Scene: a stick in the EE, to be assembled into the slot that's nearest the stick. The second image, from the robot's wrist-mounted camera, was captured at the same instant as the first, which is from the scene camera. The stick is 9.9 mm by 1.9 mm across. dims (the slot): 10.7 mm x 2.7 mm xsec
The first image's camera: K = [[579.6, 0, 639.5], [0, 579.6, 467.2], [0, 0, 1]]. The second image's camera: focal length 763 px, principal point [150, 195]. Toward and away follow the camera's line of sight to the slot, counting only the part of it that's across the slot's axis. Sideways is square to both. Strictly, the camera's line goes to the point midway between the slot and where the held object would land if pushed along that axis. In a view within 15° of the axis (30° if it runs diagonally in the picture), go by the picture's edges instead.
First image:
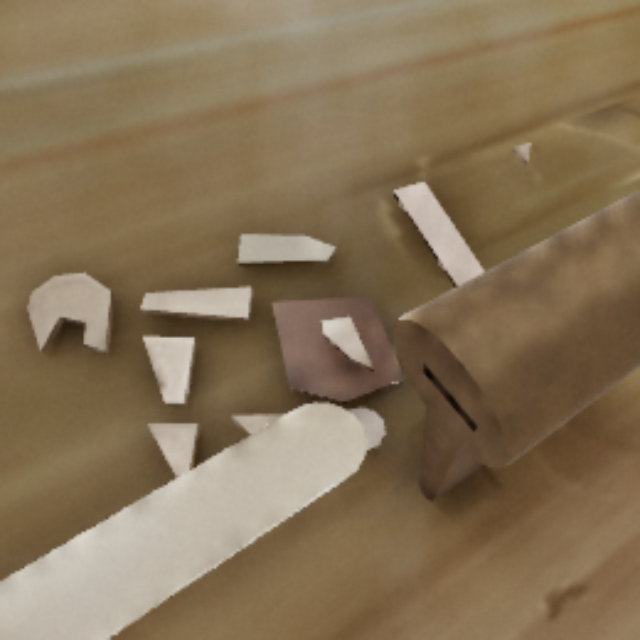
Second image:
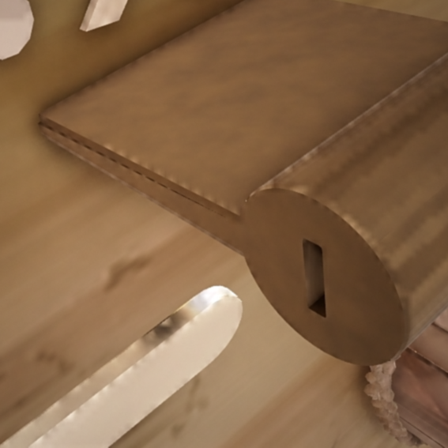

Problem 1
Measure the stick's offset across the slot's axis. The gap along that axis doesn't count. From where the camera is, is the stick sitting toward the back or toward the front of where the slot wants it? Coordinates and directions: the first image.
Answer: back

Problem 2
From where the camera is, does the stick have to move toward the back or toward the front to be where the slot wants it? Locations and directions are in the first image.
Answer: front

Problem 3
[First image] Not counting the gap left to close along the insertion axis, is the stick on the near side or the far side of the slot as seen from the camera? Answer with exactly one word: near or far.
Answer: far

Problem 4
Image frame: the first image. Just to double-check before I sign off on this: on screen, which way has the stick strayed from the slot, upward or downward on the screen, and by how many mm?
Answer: Upward, 3.6 mm

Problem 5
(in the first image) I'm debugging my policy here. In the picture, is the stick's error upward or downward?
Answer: Upward

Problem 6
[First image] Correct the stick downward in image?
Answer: Yes
